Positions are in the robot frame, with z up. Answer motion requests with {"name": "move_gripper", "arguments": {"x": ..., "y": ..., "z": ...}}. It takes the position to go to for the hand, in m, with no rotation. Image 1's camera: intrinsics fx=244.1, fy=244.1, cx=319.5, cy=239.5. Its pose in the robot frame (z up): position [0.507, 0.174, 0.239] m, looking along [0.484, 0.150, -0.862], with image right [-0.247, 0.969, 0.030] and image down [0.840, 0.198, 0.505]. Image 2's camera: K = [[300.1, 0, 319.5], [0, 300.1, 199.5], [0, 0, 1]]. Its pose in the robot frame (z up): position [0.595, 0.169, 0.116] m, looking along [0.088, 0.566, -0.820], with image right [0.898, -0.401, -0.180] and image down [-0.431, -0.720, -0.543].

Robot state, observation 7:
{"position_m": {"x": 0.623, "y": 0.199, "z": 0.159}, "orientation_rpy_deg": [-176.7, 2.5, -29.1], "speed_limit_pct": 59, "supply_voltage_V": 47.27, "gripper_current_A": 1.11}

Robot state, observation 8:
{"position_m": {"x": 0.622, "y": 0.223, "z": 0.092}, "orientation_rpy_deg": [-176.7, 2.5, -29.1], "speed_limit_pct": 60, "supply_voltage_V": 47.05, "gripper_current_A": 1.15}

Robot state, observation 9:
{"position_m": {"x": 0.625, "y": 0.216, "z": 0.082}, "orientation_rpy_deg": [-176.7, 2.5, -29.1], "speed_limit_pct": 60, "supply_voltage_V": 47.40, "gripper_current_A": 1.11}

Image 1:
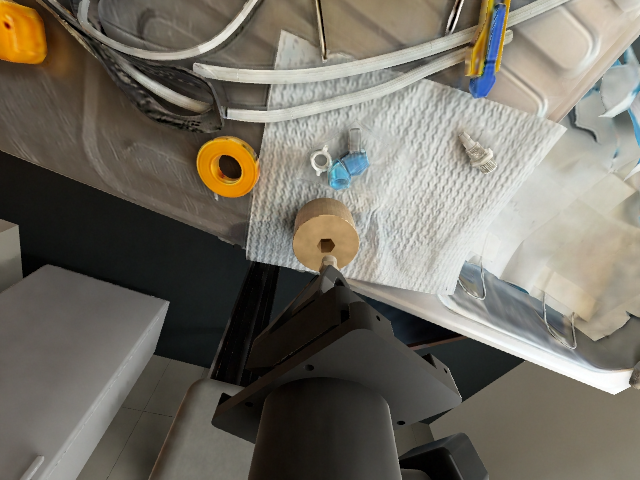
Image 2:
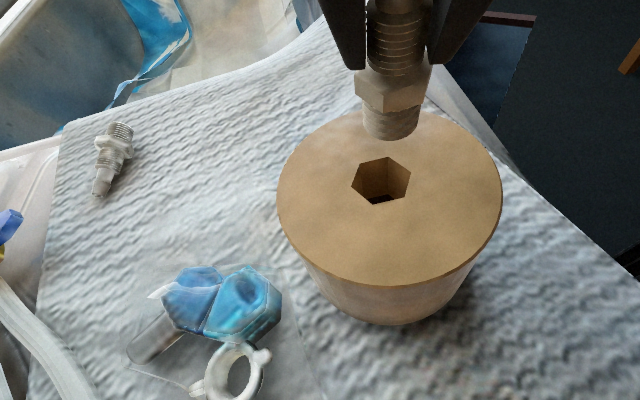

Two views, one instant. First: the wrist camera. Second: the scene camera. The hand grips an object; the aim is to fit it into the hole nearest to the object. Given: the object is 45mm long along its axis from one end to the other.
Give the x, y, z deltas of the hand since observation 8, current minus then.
{"x": 0.003, "y": -0.007, "z": -0.010}
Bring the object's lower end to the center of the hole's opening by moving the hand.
{"name": "move_gripper", "arguments": {"x": 0.620, "y": 0.213, "z": 0.065}}
